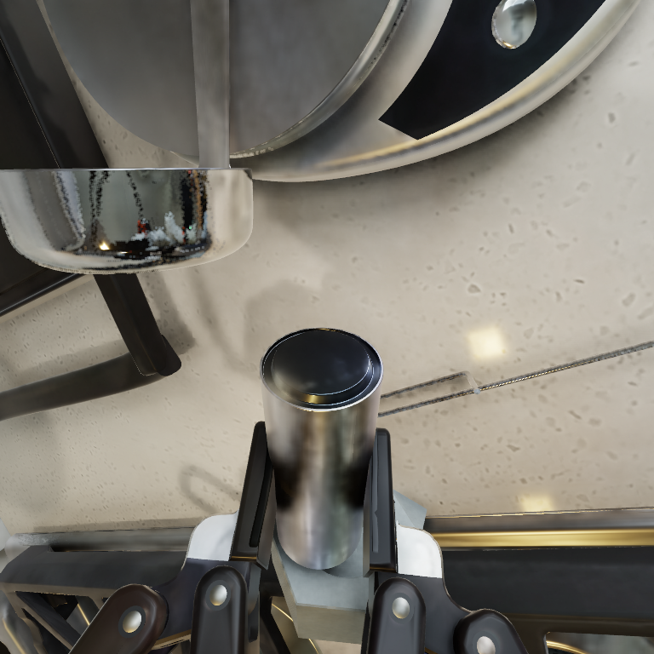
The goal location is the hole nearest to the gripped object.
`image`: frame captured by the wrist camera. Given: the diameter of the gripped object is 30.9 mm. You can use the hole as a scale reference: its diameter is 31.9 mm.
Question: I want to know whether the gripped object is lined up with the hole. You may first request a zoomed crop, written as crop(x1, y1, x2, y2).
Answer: crop(170, 314, 510, 654)
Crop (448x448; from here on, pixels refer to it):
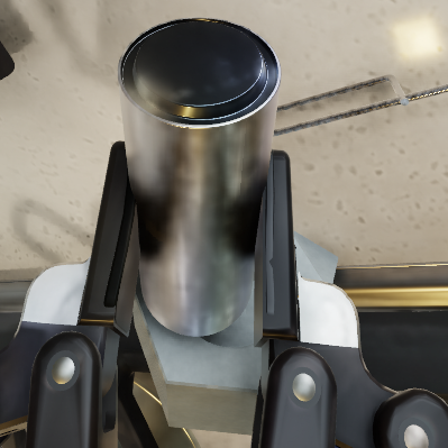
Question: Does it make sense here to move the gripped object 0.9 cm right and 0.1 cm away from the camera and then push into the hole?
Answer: Yes. It's already straight, so go ahead.
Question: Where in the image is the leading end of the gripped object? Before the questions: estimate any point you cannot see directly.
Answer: [196, 276]
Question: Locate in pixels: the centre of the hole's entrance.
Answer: [230, 286]
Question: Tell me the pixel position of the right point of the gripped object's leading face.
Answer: [252, 280]
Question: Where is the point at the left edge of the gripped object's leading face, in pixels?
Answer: [141, 273]
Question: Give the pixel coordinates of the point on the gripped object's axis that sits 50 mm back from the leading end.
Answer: [198, 162]
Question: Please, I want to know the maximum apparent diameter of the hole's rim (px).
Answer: 115 px
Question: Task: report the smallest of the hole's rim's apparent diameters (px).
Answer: 110 px
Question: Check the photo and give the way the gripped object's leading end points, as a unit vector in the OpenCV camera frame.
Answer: [-0.02, 0.80, 0.60]
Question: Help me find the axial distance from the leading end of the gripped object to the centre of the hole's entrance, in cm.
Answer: 0.5 cm
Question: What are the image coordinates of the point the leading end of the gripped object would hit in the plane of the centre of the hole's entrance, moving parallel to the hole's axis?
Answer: [196, 286]
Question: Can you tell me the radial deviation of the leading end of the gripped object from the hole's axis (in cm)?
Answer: 0.9 cm
